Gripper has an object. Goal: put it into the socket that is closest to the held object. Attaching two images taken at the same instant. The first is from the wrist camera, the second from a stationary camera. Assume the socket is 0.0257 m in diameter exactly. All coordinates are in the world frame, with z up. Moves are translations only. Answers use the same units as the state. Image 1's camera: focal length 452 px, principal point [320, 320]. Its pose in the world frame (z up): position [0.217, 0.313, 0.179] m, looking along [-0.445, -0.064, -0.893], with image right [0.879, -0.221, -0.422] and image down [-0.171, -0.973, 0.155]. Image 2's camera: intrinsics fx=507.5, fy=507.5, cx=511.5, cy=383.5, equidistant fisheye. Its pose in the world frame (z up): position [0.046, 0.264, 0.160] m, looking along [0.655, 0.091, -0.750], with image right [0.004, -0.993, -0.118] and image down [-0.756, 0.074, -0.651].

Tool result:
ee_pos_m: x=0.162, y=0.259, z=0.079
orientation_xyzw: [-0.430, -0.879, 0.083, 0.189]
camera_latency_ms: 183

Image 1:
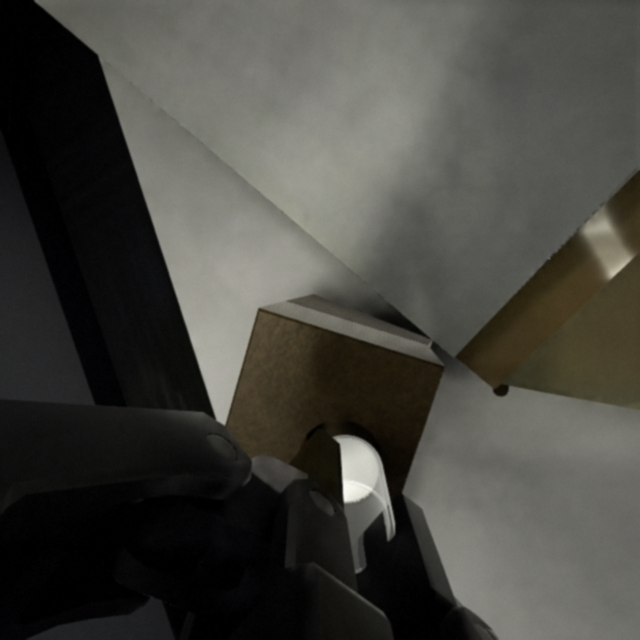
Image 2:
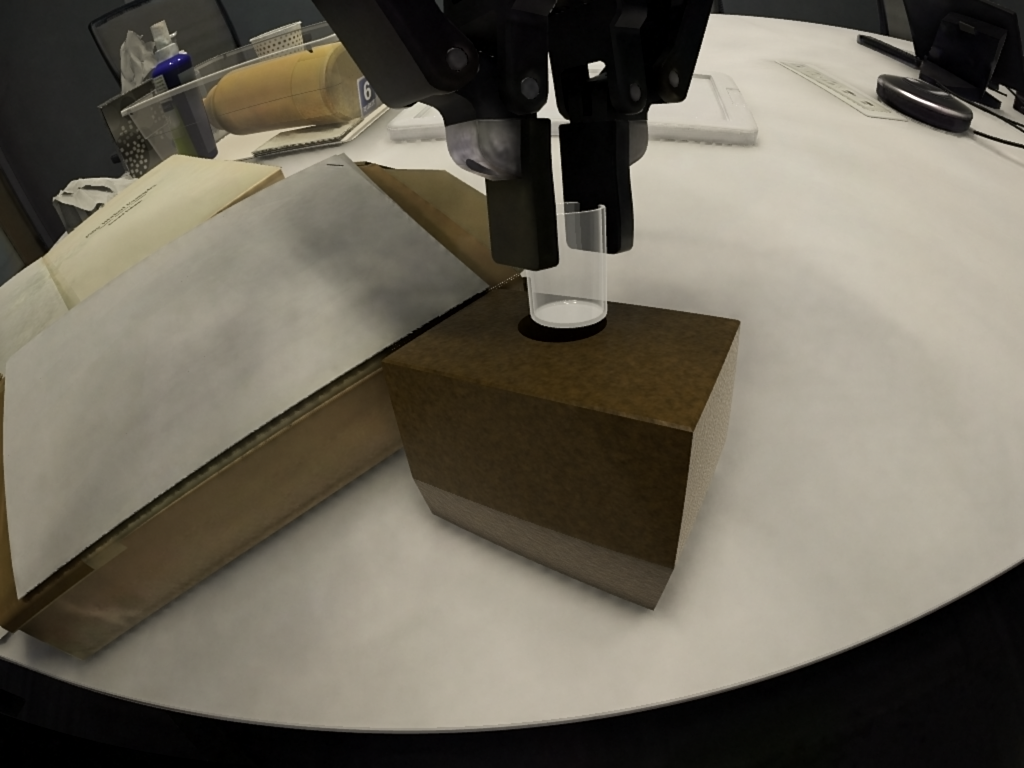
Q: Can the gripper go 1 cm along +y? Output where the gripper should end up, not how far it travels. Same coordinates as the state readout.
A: x=0.162, y=0.269, z=0.079
